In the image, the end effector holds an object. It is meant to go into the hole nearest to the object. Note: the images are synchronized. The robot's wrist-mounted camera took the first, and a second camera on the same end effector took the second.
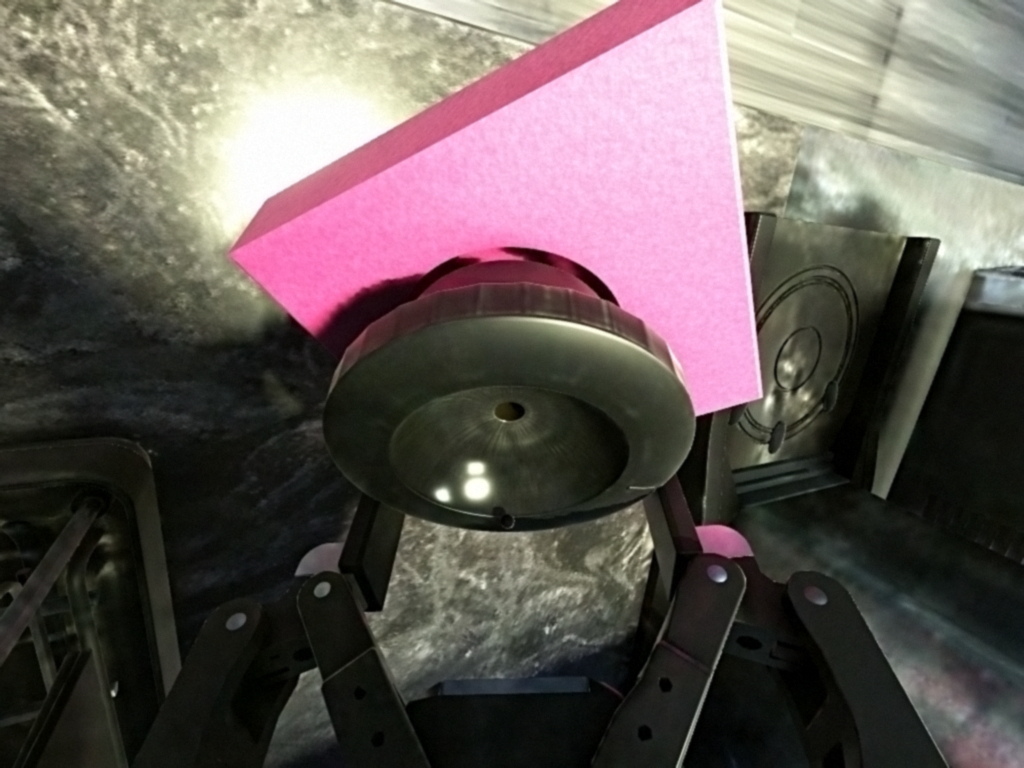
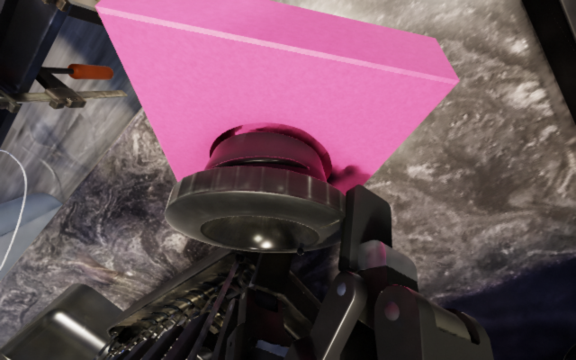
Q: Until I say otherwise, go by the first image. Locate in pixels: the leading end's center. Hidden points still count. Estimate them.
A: [509, 347]
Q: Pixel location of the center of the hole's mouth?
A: [507, 351]
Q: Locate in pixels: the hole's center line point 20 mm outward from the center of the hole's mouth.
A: [509, 399]
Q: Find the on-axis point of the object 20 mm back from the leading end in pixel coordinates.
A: [509, 396]
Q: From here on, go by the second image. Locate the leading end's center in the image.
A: [267, 167]
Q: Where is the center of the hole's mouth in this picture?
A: [272, 167]
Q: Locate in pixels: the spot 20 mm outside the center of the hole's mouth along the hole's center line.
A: [269, 196]
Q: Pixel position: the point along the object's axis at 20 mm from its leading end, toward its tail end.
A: [264, 197]
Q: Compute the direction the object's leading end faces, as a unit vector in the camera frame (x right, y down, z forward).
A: [0.04, -0.87, 0.50]
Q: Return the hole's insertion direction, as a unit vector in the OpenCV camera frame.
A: [0.04, -0.85, 0.52]
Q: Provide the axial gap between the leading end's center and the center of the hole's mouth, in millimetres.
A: 1
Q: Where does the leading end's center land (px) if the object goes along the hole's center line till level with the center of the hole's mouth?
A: [268, 165]
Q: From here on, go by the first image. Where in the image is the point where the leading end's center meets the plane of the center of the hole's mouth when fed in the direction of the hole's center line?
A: [509, 344]
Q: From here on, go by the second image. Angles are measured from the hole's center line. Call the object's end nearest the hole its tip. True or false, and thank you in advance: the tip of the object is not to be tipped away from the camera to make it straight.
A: False
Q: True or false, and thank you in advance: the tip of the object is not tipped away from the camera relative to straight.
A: True
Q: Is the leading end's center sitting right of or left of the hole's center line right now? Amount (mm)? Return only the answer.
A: 2 mm left
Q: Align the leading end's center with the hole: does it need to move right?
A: Yes
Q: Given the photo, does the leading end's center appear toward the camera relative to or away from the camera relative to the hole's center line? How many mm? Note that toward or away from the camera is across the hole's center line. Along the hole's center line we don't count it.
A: 2 mm toward
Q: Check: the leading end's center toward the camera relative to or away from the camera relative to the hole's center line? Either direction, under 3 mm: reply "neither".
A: neither
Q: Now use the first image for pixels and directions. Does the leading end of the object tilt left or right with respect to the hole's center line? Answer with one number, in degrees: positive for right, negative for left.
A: +1
